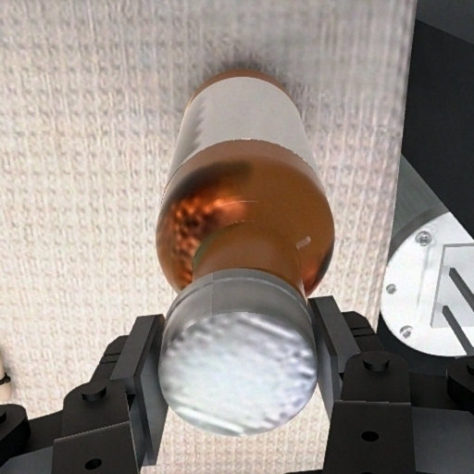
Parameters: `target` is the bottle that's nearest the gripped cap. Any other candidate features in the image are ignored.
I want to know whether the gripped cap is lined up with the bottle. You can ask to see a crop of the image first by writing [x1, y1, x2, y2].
[160, 224, 410, 474]
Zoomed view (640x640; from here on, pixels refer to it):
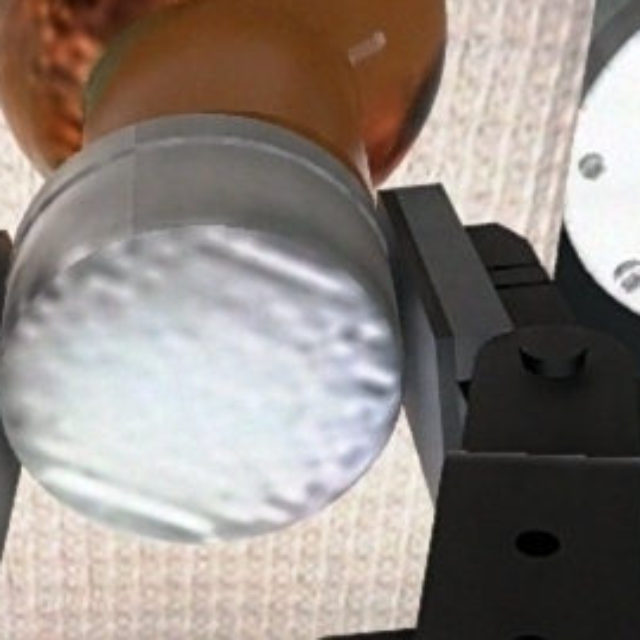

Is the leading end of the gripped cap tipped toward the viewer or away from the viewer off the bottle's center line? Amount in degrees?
Away, 3°

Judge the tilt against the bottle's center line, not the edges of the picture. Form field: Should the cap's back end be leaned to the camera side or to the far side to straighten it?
The back end should be leaned 3° to the far side.

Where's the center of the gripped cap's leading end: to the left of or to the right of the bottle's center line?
Left
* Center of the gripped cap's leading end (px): (200, 278)
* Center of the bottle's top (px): (225, 241)
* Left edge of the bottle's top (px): (71, 252)
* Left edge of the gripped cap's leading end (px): (10, 292)
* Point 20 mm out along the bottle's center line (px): (236, 363)
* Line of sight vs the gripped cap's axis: 35°
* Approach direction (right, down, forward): [-0.03, -0.48, 0.88]
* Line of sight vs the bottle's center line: 37°

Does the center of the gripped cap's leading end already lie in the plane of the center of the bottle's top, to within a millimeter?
No
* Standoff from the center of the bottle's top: 6.1 mm
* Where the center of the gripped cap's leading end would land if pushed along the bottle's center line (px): (198, 244)
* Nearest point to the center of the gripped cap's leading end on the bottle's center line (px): (228, 275)
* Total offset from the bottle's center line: 3.1 mm
